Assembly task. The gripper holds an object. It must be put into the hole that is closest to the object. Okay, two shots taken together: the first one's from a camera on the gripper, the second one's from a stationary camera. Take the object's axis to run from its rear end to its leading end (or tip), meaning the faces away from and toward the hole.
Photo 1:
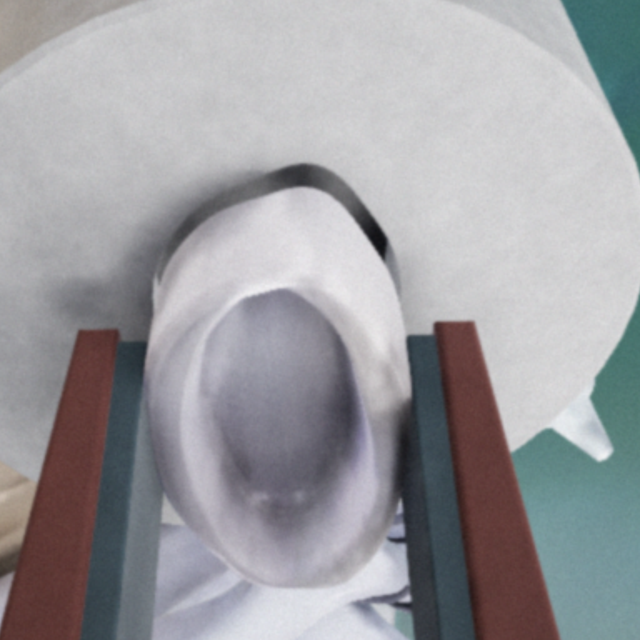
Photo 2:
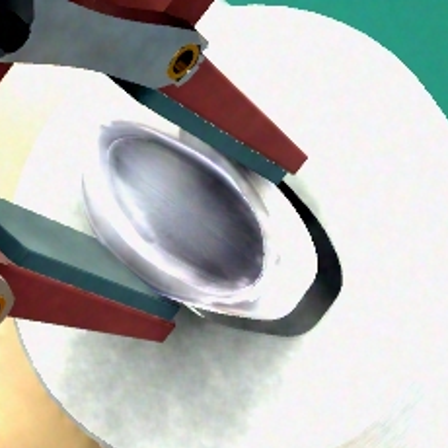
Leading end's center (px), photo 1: [279, 352]
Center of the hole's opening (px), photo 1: [279, 328]
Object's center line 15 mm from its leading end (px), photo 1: [279, 452]
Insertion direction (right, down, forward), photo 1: [-0.09, -0.77, 0.63]
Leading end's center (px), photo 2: [207, 222]
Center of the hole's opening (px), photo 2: [226, 235]
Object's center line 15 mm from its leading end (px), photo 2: [173, 205]
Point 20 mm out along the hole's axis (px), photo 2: [190, 208]
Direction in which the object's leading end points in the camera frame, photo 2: [0.39, 0.16, 0.90]
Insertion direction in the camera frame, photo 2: [0.32, 0.20, 0.93]
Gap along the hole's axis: 5.7 mm
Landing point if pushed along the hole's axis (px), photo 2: [218, 230]
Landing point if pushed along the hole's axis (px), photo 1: [276, 317]
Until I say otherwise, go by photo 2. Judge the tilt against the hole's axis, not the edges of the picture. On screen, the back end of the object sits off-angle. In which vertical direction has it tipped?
Down
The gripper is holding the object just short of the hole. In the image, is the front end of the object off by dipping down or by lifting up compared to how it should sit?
up
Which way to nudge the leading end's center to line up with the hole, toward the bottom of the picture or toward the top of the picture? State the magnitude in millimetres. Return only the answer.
Down, 1.1 mm
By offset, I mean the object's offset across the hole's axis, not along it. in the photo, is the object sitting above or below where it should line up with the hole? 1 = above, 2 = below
1
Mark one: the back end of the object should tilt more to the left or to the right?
right
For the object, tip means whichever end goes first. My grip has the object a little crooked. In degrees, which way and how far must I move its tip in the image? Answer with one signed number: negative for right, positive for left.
5°
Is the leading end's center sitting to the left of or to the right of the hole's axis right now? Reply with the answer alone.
Left
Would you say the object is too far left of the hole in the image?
Yes
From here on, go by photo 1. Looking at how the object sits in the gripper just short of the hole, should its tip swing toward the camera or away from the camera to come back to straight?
Its tip should swing 2° toward the camera.
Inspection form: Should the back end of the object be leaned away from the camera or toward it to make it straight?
The back end should be leaned 2° away from the camera.
